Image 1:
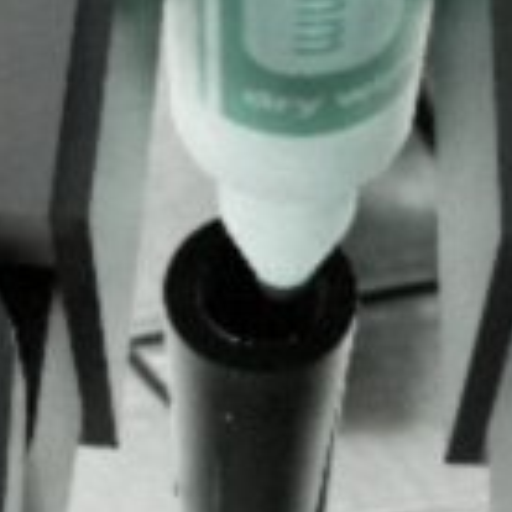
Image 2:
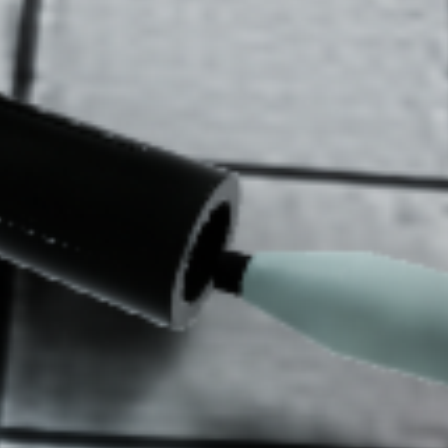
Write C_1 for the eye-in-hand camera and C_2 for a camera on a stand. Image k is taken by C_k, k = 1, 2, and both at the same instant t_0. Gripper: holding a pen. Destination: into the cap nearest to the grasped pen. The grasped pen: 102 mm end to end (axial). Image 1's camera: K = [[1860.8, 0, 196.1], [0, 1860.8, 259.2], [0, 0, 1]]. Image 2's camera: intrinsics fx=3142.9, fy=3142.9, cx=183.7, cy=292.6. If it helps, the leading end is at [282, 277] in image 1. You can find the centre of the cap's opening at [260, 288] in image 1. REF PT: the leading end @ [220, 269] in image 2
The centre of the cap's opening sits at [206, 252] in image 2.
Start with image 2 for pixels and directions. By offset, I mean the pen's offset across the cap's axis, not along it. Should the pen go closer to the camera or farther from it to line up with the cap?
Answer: Farther
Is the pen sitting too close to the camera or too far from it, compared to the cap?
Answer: Too close
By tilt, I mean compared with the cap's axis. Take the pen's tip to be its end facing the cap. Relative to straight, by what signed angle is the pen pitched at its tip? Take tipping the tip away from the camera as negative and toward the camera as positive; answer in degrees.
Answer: -4.8°
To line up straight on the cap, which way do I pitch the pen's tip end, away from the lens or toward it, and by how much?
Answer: Toward the lens, 4.8°
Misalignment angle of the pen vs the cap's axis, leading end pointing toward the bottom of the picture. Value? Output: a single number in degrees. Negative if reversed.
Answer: 5.7
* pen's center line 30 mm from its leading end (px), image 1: [293, 76]
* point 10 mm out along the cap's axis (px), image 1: [265, 216]
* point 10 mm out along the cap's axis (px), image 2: [303, 289]
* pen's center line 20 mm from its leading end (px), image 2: [420, 322]
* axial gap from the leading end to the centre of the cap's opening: 2 mm
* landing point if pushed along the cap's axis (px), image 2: [199, 261]
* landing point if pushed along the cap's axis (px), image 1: [281, 292]
